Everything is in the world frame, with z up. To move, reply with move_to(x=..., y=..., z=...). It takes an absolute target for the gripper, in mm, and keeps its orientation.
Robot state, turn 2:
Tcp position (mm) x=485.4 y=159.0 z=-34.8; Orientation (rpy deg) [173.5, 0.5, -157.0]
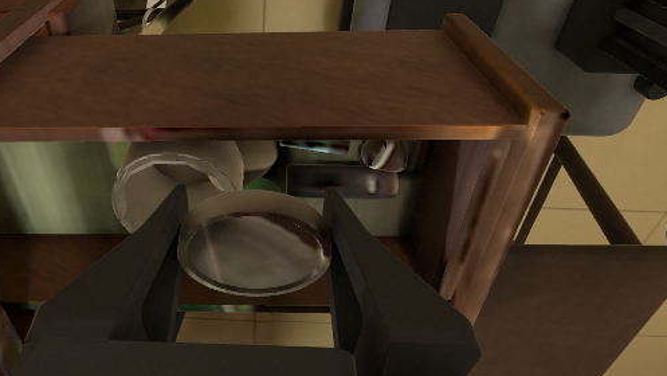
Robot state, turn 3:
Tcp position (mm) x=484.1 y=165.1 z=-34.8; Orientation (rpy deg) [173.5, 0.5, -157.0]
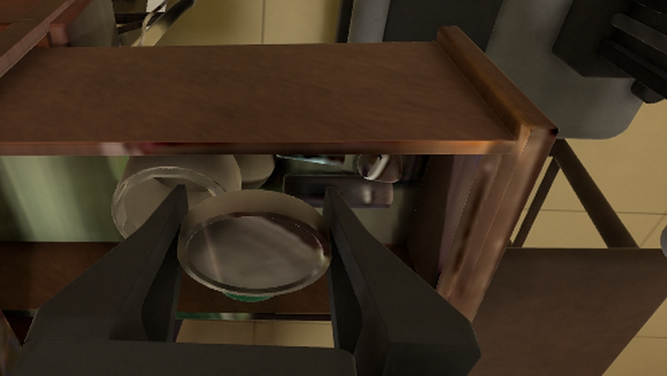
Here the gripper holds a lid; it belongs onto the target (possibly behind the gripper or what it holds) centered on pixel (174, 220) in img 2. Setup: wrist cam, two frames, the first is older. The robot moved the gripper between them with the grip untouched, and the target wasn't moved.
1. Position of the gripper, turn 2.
x=485.4 y=159.0 z=-34.8
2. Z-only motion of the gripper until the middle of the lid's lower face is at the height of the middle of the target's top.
move_to(x=484.1, y=165.1, z=-48.4)
